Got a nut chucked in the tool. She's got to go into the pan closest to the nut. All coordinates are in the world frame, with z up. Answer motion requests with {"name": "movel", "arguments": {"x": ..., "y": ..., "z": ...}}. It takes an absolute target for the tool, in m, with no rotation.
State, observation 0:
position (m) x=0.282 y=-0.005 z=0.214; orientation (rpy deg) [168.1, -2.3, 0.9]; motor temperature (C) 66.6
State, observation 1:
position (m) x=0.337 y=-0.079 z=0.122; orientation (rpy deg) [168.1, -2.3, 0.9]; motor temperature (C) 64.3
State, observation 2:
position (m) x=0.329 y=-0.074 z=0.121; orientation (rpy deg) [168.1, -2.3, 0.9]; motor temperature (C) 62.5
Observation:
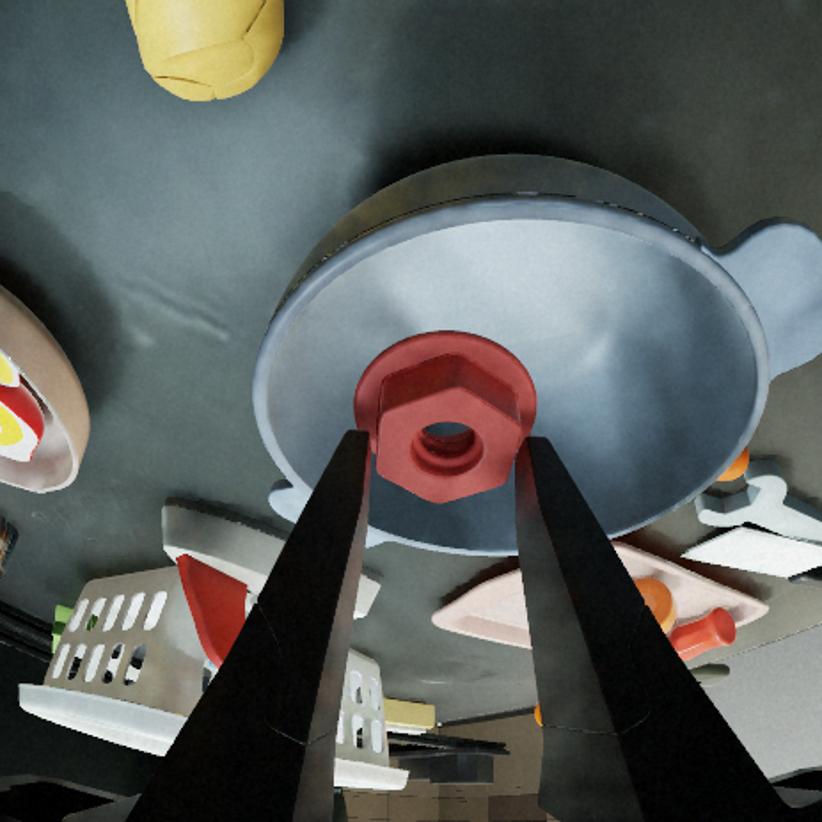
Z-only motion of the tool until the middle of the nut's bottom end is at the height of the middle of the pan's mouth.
{"name": "movel", "arguments": {"x": 0.329, "y": -0.074, "z": 0.113}}
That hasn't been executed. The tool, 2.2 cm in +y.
{"name": "movel", "arguments": {"x": 0.329, "y": -0.052, "z": 0.121}}
